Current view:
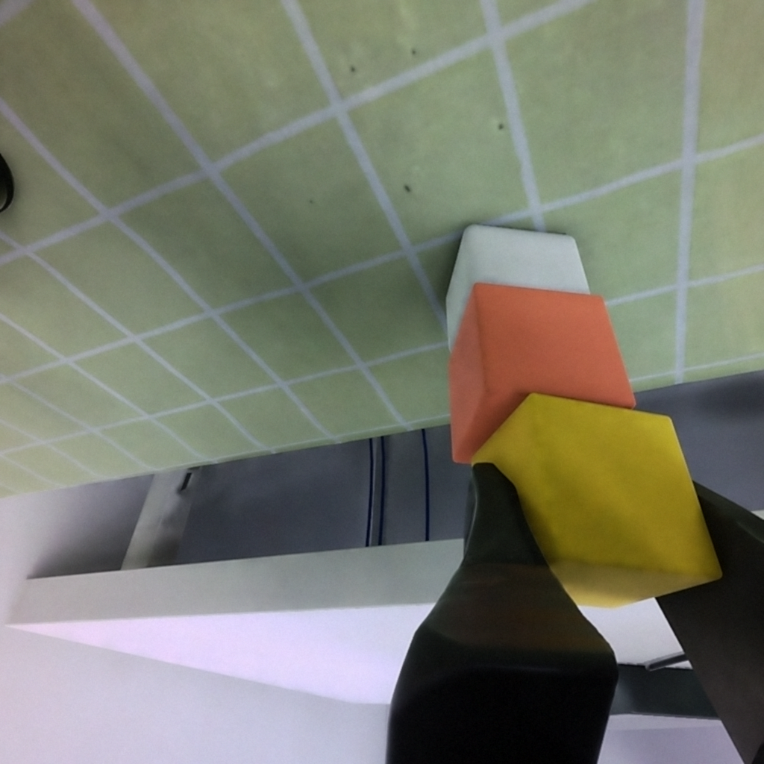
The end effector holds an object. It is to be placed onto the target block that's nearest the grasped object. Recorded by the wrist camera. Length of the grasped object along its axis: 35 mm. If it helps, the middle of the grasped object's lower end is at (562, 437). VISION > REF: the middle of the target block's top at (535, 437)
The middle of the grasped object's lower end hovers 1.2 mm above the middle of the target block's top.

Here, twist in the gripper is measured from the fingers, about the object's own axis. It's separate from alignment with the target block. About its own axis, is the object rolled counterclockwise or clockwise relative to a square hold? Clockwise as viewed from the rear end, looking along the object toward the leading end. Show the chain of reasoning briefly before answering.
Across its leading end, its midline runs from (496, 427) to (624, 447)
Square in the fingers, that would run from (491, 434) to (632, 440)
So it's rolled about 13° clockwise
Answer: Clockwise

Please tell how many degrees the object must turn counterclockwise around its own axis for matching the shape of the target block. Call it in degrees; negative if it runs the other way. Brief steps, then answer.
Across its leading end, its midline runs from (496, 427) to (624, 447)
Matched to the target block, that would run from (493, 432) to (629, 442)
So it's rolled about 9° clockwise
Answer: +9

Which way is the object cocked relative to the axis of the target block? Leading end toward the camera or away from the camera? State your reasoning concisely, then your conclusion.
Leading end at (562, 437)
30 mm back along its center line: (586, 564)
If it were straight, that would be at (586, 562)
The difference has a component of 1.9 px away from the camera
At about 1.46 px/mm, that's 1.9 / 1.46 = 1.3 mm
Its rear end leans asin(1.3 / 30) = 2° that way, so its leading end points toward the camera
Answer: Toward

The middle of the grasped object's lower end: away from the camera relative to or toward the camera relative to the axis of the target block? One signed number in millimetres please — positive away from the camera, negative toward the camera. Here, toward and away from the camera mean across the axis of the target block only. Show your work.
Leading end at (562, 437), target block at (535, 437)
Gap along the axis ≈ 1.2 mm
Pushed straight on, it lands at (561, 433)
Its miss has a component of 0.8 px toward the camera
Scale that way ≈ 2.03 px/mm
Offset = 0.8 / 2.03 = 0.4 mm
Answer: -0.4
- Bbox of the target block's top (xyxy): [451, 390, 639, 475]
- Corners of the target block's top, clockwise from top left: (485, 390), (639, 405), (575, 475), (451, 464)
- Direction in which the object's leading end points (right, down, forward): [0.03, -0.83, 0.56]
